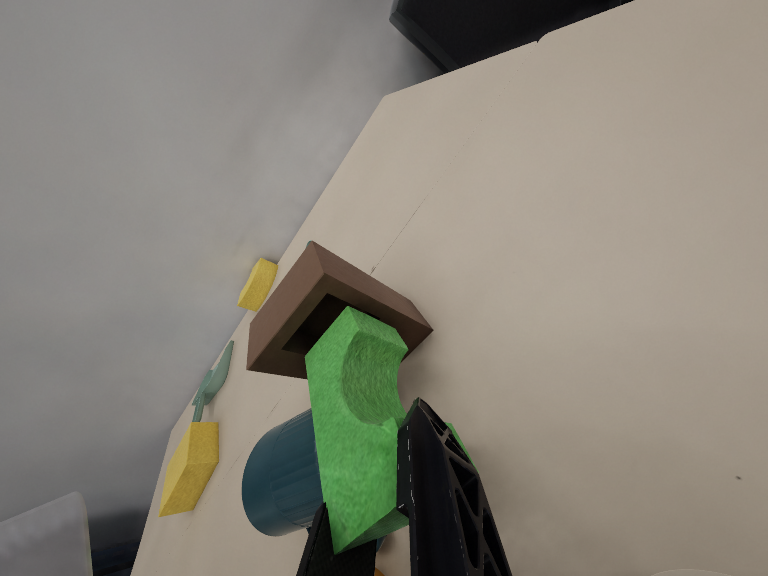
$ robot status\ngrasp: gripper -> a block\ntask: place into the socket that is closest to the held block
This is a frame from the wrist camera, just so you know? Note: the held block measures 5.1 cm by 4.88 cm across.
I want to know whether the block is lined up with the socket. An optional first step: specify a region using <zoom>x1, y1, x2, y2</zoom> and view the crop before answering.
<zoom>240, 260, 500, 520</zoom>
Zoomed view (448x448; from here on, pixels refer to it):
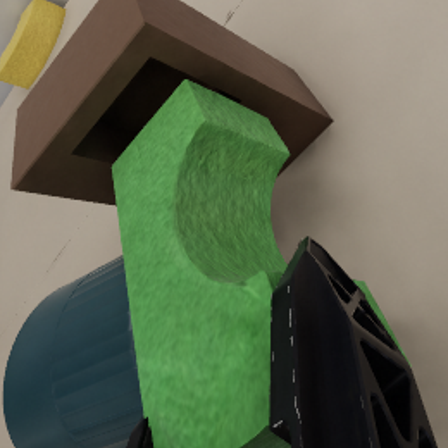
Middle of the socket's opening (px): [162, 125]
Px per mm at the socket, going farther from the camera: 1.6
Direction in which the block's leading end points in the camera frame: [-0.36, -0.54, 0.76]

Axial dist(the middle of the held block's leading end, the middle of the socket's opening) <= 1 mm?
No
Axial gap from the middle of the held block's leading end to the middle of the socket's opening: 3.8 mm
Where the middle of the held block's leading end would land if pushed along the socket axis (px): [191, 132]

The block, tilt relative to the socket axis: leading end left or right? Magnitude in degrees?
Right, 1°

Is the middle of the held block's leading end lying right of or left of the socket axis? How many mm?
Right, 10.4 mm

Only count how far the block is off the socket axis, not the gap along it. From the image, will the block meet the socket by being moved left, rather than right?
Yes

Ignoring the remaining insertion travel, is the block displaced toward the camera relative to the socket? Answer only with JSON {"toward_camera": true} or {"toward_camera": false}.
{"toward_camera": false}

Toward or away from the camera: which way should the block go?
Toward the camera

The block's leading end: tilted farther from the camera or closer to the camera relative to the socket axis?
Farther

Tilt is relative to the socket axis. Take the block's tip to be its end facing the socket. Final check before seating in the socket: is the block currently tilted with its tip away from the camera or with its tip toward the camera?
It is tilted with its tip 2° away from the camera.
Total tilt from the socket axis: 2°
